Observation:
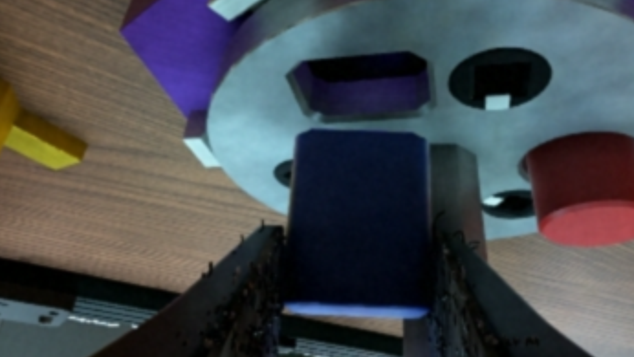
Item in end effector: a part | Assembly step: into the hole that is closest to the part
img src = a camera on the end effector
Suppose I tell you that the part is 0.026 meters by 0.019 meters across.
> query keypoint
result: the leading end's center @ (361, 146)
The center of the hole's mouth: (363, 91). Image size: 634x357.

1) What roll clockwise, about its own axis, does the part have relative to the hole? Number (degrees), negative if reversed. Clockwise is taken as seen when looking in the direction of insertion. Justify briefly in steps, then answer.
Across its leading end, its midline runs from (298, 144) to (424, 148)
Matched to the hole, that would run from (300, 148) to (424, 144)
So it's rolled about 11° clockwise
=> 11
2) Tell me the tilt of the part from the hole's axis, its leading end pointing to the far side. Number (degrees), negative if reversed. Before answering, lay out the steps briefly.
If it were straight, the part would be seen about 60° from end-on
It's seen about 68° from end-on
Its back end leans 68 - 60 = 8° to the far side, so its leading end points to the near side
=> -8
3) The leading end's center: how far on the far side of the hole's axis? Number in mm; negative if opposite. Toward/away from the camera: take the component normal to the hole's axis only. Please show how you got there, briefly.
Leading end at (361, 146), hole at (363, 91)
Gap along the axis ≈ 10.2 mm
Pushed straight in, it lands at (362, 106)
Its miss has a component of 15.0 px to the far side
Scale that way ≈ 2.74 px/mm
Offset = 15.0 / 2.74 = 5.5 mm
=> 5.5
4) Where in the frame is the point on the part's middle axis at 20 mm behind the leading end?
(358, 244)
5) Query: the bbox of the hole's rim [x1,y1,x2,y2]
[288, 53, 434, 121]
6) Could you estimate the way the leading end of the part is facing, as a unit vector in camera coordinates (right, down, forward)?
[0.04, -0.90, 0.43]
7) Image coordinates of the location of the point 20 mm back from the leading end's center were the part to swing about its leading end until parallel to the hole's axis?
(357, 240)
